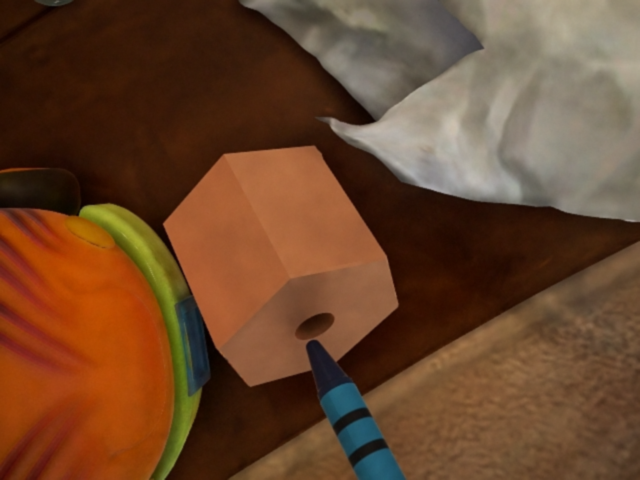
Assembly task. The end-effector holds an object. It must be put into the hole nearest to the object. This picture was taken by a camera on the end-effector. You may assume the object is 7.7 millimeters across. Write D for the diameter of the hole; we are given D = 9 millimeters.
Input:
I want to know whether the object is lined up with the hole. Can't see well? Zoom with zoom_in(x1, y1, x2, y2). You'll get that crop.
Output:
zoom_in(220, 240, 460, 480)
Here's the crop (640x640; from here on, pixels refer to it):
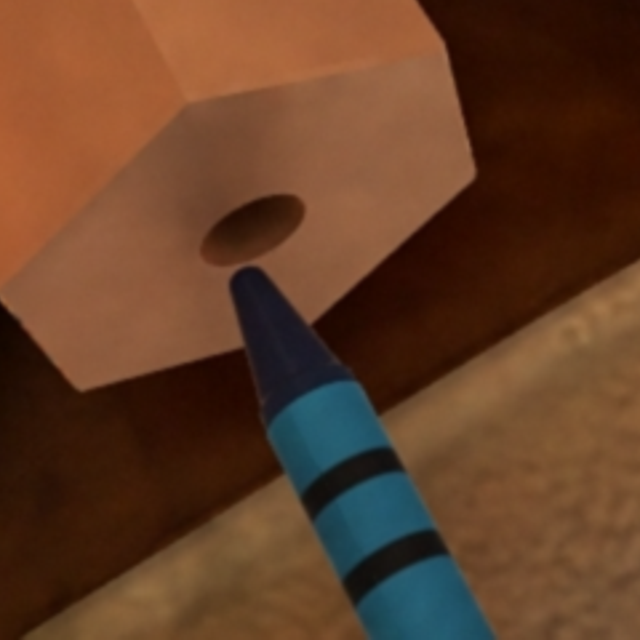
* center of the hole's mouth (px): [253, 230]
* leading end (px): [242, 271]
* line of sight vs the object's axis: 65 degrees
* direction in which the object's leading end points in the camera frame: [-0.43, -0.73, 0.53]
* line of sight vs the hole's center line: 63 degrees
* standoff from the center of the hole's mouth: 2 mm
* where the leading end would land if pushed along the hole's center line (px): [228, 245]
